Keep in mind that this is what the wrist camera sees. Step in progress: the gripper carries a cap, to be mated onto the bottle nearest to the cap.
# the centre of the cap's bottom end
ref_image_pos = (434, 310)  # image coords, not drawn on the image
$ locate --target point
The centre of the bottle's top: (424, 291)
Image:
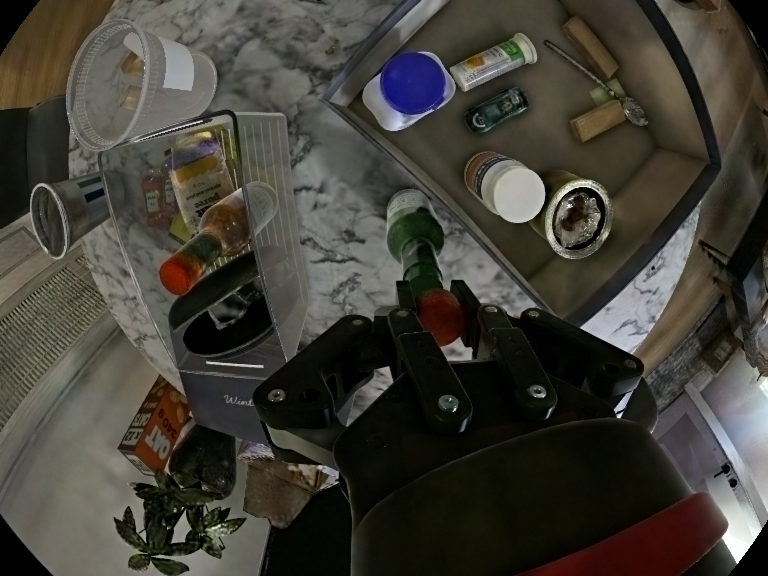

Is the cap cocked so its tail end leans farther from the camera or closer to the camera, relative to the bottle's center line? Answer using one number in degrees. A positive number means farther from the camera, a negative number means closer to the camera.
-6.7
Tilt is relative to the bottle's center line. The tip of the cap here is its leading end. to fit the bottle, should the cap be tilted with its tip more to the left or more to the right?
right
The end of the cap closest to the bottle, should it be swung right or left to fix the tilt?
It should be swung right.
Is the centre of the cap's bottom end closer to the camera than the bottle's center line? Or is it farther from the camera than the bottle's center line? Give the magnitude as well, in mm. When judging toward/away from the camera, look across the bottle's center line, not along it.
4.2 mm closer
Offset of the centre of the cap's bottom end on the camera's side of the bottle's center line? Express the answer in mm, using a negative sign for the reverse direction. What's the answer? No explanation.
4.2
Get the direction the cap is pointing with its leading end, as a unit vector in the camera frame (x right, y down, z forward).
[-0.05, -0.39, 0.92]
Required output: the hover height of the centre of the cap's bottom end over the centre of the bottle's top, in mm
27.5
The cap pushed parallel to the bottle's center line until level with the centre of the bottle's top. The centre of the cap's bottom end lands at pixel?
(429, 284)
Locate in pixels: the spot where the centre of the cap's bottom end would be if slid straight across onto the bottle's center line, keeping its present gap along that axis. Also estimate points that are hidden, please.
(429, 318)
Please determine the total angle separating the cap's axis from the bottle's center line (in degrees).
8.7
